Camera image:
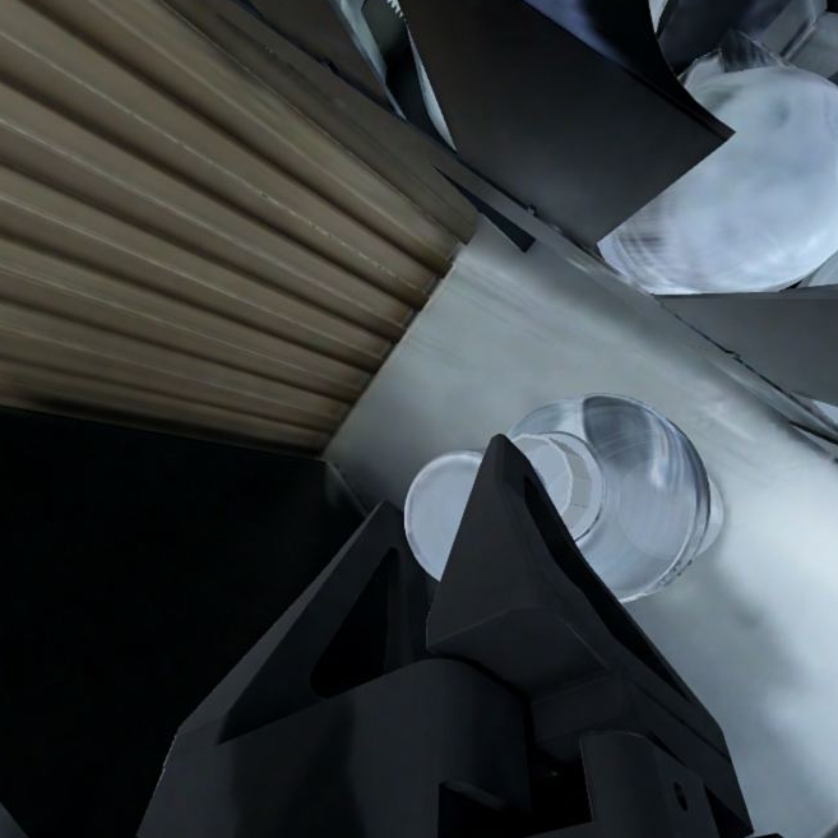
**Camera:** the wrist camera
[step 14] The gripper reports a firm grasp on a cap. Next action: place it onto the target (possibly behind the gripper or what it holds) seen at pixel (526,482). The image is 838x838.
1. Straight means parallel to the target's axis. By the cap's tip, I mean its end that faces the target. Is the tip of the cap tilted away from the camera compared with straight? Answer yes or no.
yes

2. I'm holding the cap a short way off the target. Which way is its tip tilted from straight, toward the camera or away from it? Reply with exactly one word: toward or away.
away

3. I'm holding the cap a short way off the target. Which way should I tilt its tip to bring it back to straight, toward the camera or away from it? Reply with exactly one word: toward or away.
toward

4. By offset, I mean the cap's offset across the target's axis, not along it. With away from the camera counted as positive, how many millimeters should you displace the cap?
0.8 mm

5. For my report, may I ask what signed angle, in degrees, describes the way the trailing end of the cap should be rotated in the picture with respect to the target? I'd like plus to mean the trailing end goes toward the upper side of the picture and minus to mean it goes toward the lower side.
+5.8°

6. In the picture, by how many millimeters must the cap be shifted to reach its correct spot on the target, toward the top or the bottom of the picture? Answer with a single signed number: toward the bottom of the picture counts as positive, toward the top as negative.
-11.6 mm

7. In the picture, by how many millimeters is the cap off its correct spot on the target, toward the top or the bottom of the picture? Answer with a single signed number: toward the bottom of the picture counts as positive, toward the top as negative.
+11.6 mm

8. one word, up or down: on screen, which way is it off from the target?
down
